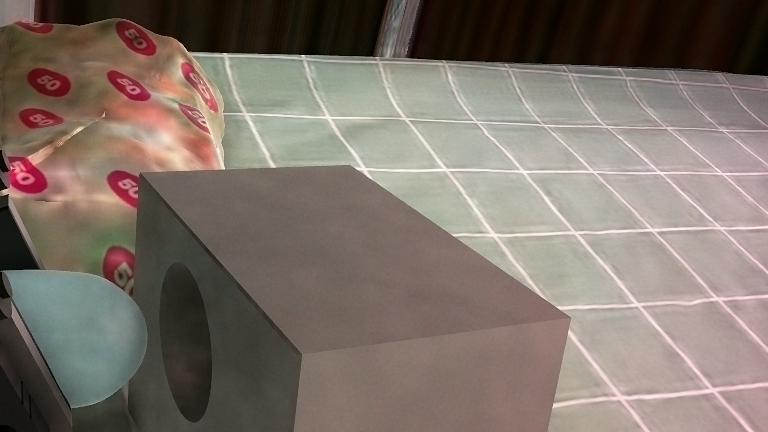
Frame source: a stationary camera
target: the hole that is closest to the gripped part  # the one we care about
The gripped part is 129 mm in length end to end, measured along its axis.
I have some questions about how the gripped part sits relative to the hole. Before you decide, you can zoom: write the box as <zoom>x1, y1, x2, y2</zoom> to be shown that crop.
<zoom>10, 122, 320, 432</zoom>
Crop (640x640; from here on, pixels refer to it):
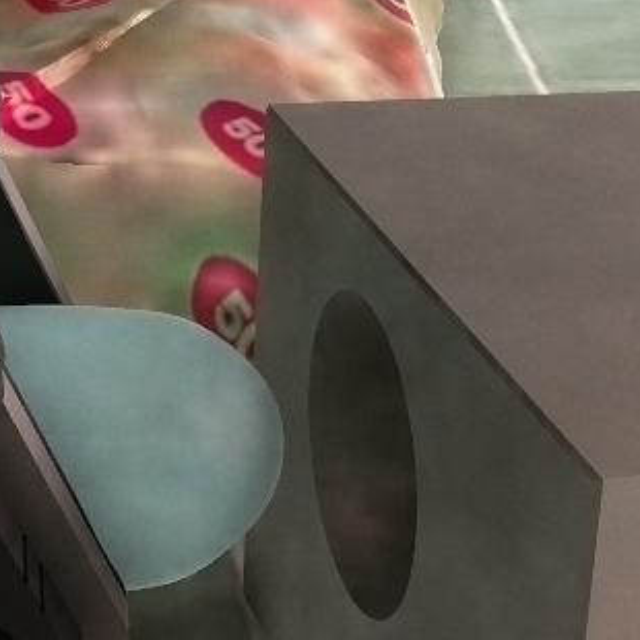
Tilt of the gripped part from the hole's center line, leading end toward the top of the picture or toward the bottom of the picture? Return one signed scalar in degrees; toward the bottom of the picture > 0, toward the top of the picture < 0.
5.2
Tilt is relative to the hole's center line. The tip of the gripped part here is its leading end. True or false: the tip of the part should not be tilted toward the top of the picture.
False
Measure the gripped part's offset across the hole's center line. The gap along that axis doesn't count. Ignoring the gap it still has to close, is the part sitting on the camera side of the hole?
No
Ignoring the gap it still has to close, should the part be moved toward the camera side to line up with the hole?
Yes
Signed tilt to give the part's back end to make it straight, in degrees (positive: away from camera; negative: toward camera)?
-6.7°
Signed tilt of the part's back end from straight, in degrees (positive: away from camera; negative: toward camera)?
+6.7°
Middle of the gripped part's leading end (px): (282, 443)
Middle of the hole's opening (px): (358, 454)
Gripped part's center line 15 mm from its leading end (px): (141, 447)
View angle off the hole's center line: 72.4°
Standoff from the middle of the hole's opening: 6.3 mm
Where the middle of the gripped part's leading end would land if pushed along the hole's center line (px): (337, 437)
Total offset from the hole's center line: 7.4 mm
